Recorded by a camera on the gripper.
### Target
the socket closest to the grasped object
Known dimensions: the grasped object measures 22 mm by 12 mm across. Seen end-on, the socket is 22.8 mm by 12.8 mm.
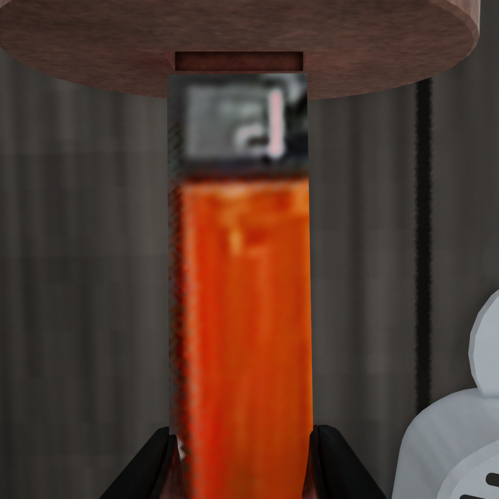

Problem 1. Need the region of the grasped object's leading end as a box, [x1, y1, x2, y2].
[167, 73, 306, 98]

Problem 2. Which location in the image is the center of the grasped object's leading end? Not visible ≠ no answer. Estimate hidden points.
(237, 86)

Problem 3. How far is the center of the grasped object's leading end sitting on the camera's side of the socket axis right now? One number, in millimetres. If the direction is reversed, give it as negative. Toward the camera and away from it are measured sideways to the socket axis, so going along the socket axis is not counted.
+0.1

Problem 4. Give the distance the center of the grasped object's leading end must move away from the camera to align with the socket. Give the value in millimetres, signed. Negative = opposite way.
+0.1

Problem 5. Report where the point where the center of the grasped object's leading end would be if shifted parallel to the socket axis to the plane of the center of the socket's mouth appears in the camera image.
(237, 61)

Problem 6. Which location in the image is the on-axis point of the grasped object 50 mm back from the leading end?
(241, 387)

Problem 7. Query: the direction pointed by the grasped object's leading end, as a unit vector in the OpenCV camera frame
[-0.01, -1.00, 0.05]

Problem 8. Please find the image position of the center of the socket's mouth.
(236, 61)

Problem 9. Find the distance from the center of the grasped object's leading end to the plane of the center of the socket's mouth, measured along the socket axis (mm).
4.1 mm

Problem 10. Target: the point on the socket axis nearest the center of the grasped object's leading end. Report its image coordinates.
(236, 86)

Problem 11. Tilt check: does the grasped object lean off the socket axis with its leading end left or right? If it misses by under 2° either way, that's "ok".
ok

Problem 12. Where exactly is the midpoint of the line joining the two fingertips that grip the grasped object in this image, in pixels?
(241, 461)

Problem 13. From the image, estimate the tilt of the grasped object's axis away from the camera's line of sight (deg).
71.5°

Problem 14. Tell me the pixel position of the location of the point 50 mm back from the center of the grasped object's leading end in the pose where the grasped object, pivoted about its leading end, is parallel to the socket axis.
(235, 378)

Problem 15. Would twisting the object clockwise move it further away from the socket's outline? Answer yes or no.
Yes

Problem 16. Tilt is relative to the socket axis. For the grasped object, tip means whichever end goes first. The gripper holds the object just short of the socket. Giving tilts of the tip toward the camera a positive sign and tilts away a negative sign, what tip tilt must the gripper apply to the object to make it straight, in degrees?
+6.8°

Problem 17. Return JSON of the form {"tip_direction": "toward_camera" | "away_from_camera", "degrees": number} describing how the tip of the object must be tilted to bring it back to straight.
{"tip_direction": "toward_camera", "degrees": 6.8}

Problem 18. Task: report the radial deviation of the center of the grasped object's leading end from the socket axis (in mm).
0.2 mm

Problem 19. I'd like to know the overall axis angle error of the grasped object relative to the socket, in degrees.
6.9°
